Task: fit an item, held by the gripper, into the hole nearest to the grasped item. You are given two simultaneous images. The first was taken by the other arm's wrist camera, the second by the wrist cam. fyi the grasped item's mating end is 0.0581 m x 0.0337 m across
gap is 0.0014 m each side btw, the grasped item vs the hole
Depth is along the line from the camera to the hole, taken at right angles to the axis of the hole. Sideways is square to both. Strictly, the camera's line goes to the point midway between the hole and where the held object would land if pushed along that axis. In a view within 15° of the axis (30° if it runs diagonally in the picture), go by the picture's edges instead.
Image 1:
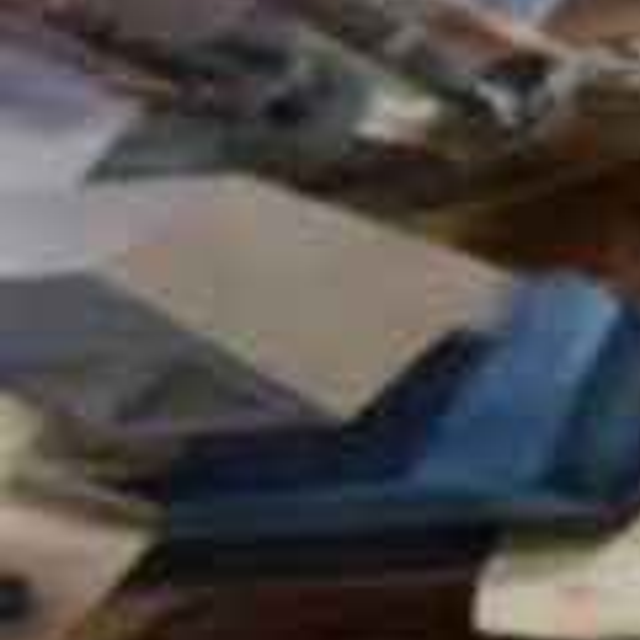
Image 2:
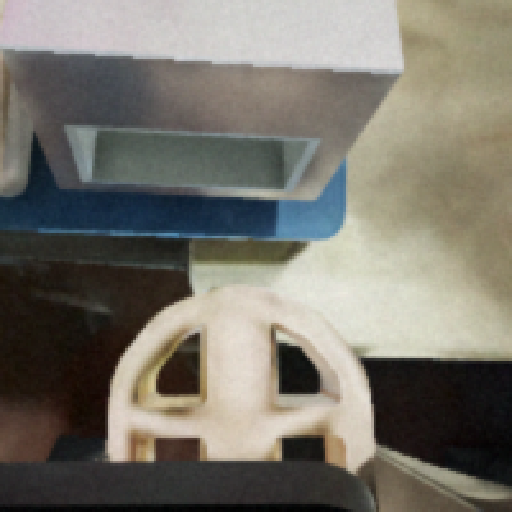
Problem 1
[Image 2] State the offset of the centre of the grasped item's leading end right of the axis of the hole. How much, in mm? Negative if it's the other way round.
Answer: +14

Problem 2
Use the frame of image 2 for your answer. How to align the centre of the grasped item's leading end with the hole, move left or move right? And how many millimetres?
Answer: left, 14 mm

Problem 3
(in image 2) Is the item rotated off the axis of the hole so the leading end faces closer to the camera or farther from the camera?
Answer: closer

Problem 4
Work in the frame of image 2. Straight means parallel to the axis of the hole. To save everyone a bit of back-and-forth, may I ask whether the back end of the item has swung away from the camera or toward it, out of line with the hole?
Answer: Away

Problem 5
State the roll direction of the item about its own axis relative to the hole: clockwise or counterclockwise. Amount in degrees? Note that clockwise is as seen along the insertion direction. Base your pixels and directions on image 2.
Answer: counterclockwise, 6 deg
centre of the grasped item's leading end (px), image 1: (50,478)
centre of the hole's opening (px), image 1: (137,388)
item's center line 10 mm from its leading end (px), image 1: (18,509)
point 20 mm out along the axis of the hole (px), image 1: (70,438)
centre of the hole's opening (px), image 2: (191,162)
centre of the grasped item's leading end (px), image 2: (237,290)
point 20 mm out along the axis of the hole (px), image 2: (188,229)
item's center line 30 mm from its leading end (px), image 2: (239,417)
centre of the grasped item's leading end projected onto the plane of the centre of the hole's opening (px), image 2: (238,162)
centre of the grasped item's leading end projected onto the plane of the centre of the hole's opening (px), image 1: (174,382)
